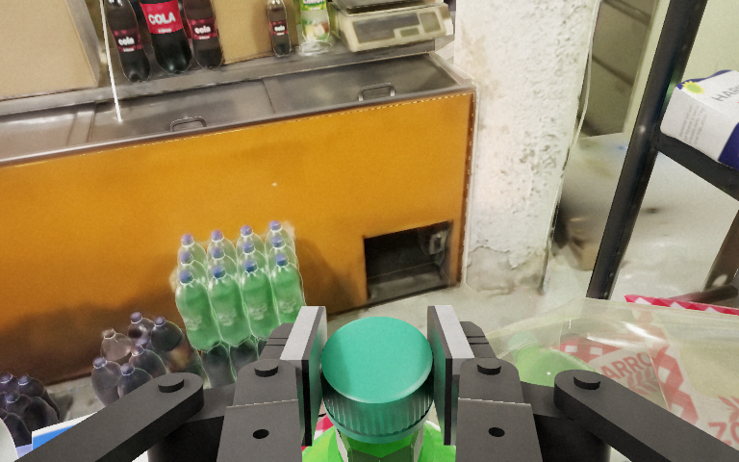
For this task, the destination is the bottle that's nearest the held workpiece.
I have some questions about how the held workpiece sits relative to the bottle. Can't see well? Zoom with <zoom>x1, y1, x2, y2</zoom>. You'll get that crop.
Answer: <zoom>280, 282, 460, 462</zoom>
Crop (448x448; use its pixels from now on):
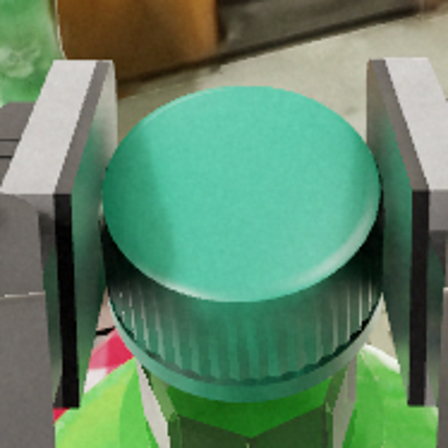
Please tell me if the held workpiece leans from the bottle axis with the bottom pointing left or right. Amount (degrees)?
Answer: 0 degrees
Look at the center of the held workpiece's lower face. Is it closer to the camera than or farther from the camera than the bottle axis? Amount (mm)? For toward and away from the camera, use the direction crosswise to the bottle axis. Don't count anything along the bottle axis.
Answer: 1.5 mm farther
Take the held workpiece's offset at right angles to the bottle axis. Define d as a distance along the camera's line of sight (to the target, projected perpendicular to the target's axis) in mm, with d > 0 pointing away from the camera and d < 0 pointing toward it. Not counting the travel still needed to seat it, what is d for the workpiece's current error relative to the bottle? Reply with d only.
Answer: 1.5
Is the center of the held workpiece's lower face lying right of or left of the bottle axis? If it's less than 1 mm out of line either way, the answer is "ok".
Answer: ok
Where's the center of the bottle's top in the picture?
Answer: [246, 344]
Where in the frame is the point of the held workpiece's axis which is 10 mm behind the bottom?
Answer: [242, 219]
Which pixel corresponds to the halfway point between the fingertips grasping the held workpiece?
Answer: [242, 158]
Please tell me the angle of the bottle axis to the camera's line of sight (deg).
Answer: 34
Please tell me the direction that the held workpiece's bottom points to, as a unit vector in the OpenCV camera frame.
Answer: [0.05, 0.81, 0.58]
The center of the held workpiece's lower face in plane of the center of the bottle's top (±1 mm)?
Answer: No
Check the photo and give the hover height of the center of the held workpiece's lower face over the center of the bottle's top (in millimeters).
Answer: 10.6
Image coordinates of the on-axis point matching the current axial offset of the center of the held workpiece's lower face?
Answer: [242, 288]
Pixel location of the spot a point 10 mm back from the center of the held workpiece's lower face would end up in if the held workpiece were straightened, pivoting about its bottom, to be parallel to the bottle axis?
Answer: [242, 219]
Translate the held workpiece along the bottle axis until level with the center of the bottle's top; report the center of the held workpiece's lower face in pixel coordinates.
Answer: [249, 333]
